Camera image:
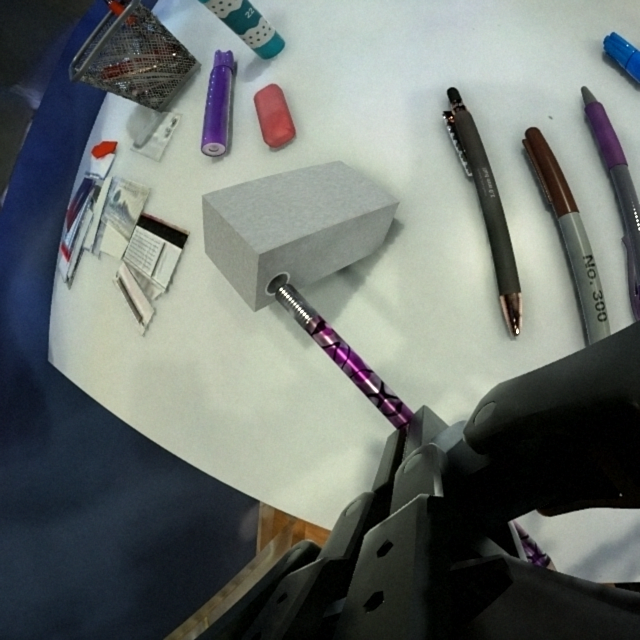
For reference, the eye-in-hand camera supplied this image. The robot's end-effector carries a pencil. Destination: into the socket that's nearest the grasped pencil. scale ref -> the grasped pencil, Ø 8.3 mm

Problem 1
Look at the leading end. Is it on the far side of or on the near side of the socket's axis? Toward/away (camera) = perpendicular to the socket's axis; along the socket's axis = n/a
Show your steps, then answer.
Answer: Leading end at [282, 290], socket at [277, 283]
Gap along the axis ≈ 1.5 mm
Pushed straight in, it lands at [280, 288]
Its miss has a component of 4.8 px to the far side
Scale that way ≈ 1.29 px/mm
Offset = 4.8 / 1.29 = 3.7 mm
=> far side
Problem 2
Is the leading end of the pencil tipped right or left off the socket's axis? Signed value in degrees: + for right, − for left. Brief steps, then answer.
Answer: Leading end at [282, 290]
50 mm back along its center line: [371, 386]
If it were straight, that would be at [372, 385]
The difference has a component of 0.6 px left
At about 2.94 px/mm, that's 0.6 / 2.94 = 0.2 mm
Its tail end leans asin(0.2 / 50) = 0° that way
=> 0
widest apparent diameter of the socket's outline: 26 px
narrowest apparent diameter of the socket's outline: 13 px
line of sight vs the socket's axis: 60°
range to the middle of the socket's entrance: 12.6 cm
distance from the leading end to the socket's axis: 3.7 mm
